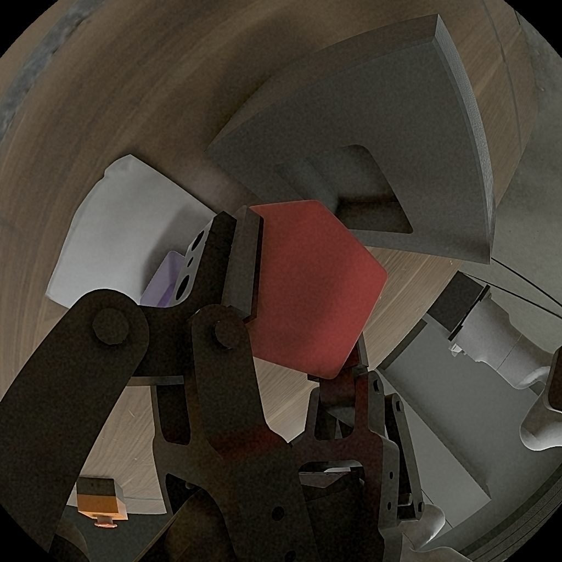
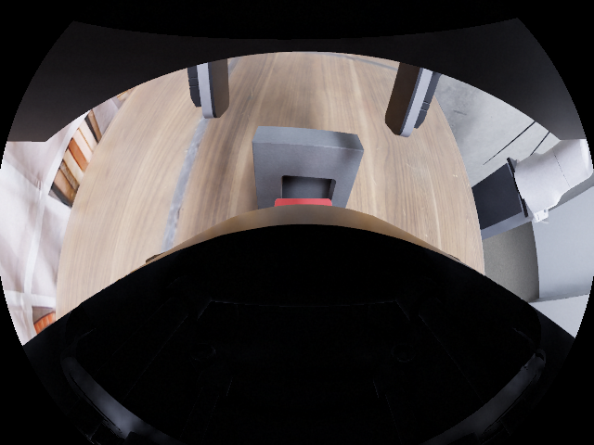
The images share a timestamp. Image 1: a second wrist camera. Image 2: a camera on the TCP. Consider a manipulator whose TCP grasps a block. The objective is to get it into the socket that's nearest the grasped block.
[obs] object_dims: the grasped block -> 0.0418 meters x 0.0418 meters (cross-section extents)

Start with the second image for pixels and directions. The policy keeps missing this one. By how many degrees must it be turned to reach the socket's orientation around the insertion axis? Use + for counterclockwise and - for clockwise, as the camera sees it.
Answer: -4°
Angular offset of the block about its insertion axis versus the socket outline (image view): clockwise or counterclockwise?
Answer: counterclockwise
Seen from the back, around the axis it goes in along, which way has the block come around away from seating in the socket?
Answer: Counterclockwise
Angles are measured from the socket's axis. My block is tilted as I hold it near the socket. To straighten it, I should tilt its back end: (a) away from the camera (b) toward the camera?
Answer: b
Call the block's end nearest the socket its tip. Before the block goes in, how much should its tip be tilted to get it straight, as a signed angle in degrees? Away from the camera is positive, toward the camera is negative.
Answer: +4°
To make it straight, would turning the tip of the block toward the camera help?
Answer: No
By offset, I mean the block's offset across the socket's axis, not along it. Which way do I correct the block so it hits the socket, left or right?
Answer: right
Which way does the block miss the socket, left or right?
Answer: left
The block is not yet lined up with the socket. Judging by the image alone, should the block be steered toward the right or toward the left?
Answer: Toward the right
